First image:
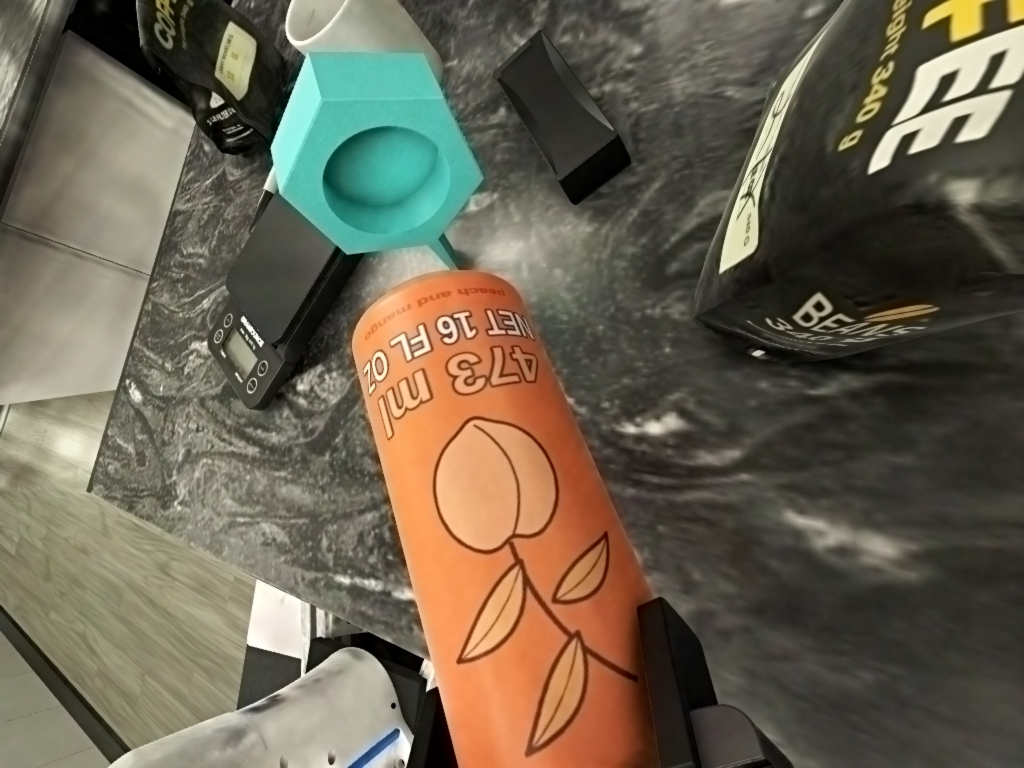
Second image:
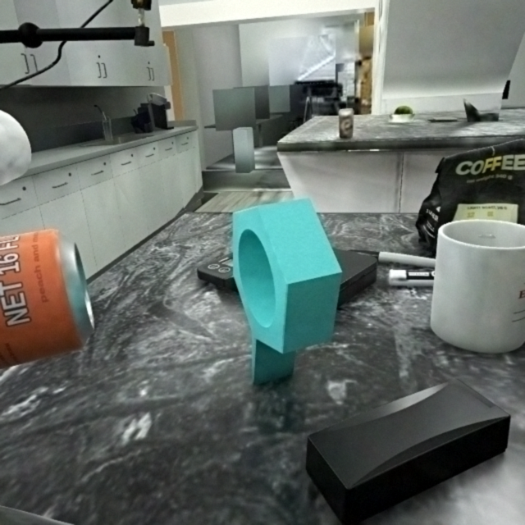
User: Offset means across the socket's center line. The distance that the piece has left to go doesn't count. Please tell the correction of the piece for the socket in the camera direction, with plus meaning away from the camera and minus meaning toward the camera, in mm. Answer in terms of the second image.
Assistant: +21.6 mm

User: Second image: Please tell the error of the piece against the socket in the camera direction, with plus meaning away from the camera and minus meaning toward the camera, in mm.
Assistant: -21.6 mm

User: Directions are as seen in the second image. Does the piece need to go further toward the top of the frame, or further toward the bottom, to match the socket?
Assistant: Further toward the bottom

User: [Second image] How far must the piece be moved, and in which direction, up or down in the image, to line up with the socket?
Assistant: 16.0 mm down
